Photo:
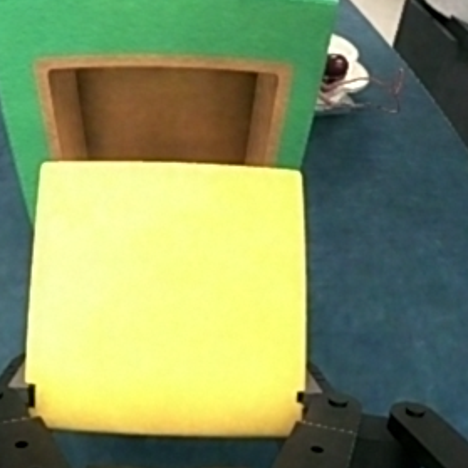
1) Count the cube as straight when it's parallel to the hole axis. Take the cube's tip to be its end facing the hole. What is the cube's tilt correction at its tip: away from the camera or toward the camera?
The tip needs 25° away from the camera.

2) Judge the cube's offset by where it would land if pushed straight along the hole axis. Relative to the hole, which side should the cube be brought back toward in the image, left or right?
Left

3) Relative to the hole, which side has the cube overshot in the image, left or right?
Right

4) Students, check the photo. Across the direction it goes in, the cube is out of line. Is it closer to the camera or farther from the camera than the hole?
Farther

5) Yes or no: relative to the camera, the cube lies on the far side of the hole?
Yes

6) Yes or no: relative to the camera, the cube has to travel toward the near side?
Yes
